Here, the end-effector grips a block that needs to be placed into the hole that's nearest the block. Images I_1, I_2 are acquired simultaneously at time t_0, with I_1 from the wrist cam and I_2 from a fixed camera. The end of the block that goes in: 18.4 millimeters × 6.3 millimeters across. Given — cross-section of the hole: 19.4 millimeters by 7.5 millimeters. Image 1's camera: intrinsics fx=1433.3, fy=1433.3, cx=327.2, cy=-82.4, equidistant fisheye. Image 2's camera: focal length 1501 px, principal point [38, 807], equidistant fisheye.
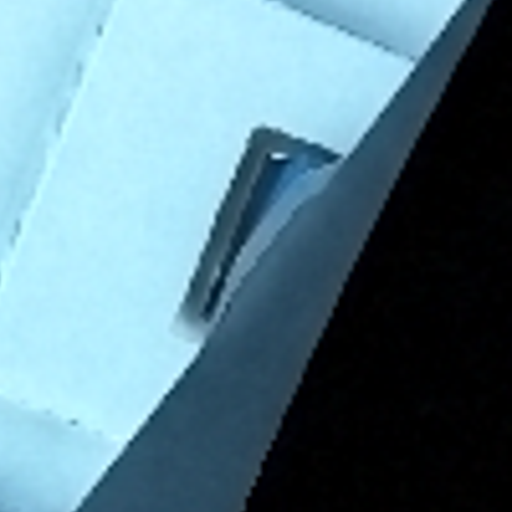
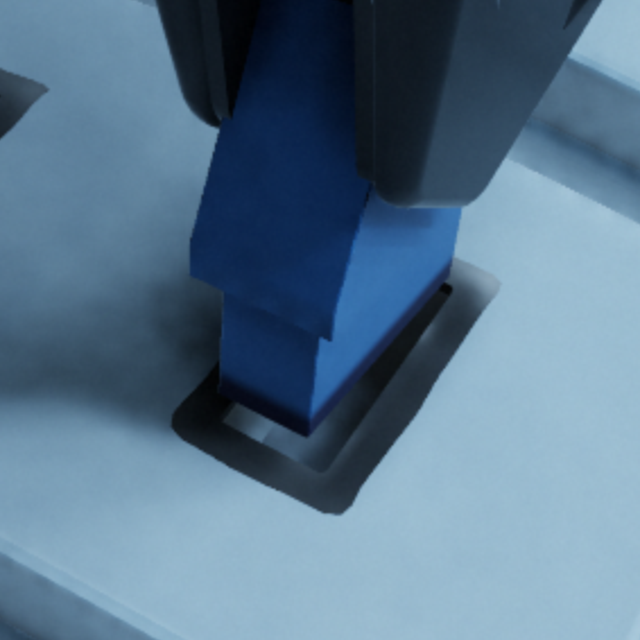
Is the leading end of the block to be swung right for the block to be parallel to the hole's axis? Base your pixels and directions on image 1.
yes
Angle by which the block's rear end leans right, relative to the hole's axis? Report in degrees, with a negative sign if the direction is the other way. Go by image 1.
+3.5
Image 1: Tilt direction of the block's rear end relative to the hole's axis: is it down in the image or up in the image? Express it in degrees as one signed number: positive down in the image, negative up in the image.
+3.9
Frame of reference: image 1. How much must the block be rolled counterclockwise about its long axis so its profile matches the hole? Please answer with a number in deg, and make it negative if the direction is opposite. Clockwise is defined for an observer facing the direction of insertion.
+3.4
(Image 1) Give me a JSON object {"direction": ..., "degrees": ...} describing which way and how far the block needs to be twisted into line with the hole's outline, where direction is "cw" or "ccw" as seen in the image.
{"direction": "ccw", "degrees": 3.4}
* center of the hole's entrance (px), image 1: [265, 247]
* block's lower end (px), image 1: [272, 250]
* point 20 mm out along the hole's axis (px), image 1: [302, 269]
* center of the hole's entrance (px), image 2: [342, 349]
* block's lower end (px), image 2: [339, 330]
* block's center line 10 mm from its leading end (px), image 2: [354, 208]
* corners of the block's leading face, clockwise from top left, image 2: [367, 237], [450, 275], [307, 438], [217, 393]
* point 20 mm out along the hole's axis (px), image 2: [396, 110]
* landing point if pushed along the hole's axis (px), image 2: [336, 345]
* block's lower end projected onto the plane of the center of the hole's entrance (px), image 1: [269, 249]
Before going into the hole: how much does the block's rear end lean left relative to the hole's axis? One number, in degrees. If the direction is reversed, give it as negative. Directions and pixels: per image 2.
+3.8
